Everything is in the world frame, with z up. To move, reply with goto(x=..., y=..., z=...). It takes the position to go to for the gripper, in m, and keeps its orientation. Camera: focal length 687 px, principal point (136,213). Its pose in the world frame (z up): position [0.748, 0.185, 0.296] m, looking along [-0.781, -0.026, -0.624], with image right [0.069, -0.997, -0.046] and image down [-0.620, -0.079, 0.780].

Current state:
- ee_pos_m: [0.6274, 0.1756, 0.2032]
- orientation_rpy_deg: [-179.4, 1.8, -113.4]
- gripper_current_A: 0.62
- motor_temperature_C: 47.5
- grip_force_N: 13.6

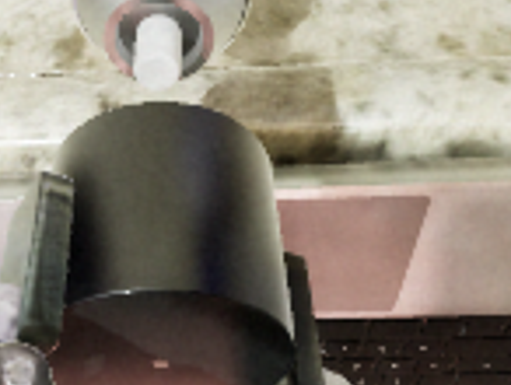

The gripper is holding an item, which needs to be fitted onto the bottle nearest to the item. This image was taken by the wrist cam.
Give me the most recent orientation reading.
[-179.4, 1.8, -113.4]
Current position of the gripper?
[0.6274, 0.1756, 0.2032]
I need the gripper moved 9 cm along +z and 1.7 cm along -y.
goto(x=0.6274, y=0.1586, z=0.2932)
